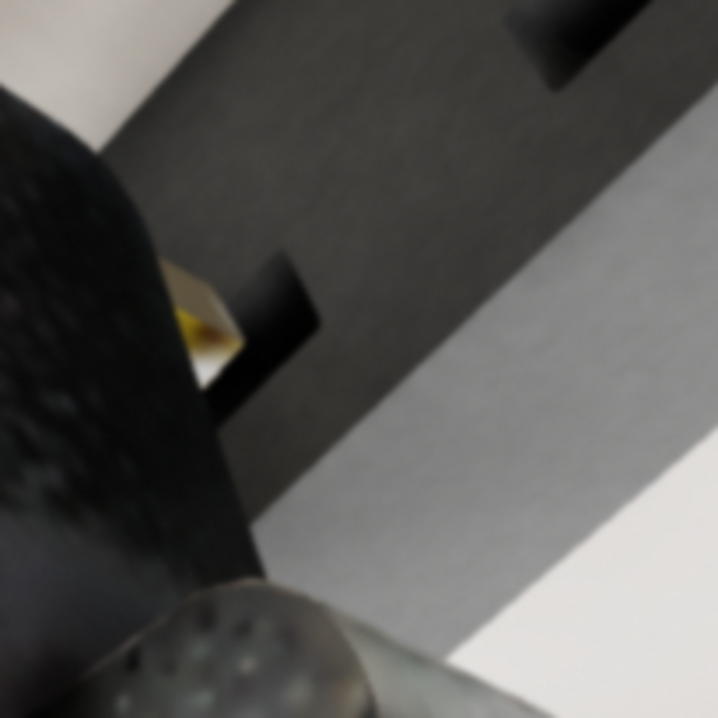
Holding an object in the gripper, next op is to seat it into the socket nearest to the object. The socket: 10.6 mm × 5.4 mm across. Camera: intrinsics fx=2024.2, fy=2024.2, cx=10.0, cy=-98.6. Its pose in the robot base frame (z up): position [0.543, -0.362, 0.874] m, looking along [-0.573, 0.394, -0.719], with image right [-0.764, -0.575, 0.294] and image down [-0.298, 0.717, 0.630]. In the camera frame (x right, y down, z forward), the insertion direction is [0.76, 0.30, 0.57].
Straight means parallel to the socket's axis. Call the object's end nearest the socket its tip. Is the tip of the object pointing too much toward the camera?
No

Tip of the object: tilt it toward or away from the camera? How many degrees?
Toward, 3.8°

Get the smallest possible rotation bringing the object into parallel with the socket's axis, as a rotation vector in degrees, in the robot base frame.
[0, -4, 10]

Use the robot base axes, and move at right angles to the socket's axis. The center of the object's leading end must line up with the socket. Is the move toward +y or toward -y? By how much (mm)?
-y, 1.6 mm

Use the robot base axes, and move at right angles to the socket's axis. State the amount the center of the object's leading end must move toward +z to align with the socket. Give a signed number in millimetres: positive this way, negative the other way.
-1.9

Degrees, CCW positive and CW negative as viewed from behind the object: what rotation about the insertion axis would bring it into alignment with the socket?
-7.6°

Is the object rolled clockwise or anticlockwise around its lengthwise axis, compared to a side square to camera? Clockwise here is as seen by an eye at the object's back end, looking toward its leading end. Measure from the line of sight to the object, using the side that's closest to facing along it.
clockwise

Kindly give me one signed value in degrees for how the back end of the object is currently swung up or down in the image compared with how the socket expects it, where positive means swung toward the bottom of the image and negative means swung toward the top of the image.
-9.5°

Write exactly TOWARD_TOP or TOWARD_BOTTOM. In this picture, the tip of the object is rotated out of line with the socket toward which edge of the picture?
TOWARD_BOTTOM

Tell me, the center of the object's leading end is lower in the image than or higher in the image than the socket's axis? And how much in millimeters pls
lower, 2.5 mm

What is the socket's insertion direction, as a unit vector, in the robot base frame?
[-1.00, 0.00, 0.00]
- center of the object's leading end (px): [172, 382]
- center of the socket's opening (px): [239, 348]
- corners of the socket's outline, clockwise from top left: [283, 245], [323, 324], [195, 451], [160, 370]
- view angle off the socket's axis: 45.3 deg
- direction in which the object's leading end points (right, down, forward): [0.67, 0.45, 0.58]
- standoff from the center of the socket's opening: 4.5 mm
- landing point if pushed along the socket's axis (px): [234, 396]
